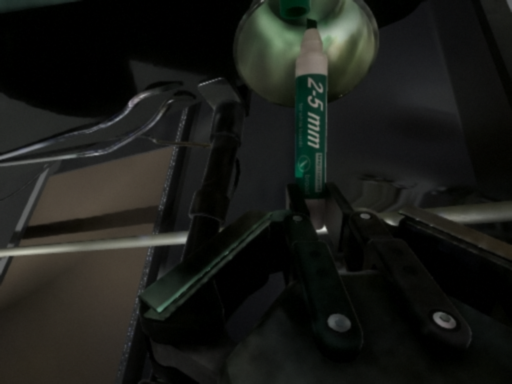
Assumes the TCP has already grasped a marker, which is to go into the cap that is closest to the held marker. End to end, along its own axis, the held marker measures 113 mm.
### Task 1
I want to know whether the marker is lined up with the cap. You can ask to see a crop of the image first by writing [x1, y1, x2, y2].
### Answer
[260, 0, 370, 110]
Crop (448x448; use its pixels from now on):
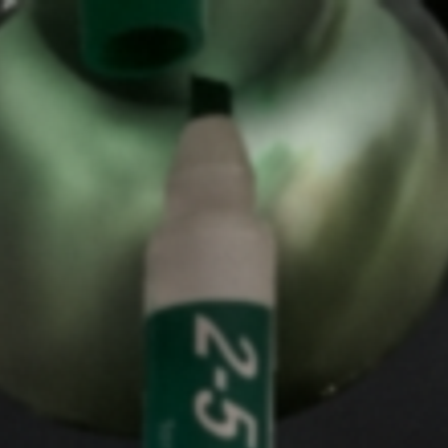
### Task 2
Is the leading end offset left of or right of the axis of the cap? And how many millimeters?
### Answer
Right, 8.0 mm
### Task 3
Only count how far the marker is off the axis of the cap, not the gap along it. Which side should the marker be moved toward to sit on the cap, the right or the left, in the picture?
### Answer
left
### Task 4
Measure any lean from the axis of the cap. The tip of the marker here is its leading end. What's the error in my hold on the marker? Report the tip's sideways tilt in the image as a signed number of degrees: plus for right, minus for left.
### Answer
3.0°
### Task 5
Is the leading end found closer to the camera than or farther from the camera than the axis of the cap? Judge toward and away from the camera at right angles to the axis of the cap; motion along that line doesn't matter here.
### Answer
Closer
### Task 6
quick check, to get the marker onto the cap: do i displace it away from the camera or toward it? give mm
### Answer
away from the camera, 3.0 mm
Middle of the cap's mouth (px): x=143, y=49
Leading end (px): x=206, y=74
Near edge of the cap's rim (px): x=141, y=27
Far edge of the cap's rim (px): x=145, y=70
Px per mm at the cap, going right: 7.6
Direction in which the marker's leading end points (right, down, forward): [-0.01, -0.99, -0.10]
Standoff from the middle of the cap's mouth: 5.5 mm
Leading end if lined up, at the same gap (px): x=145, y=93
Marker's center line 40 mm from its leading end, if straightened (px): x=219, y=390
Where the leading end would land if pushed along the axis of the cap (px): x=204, y=30
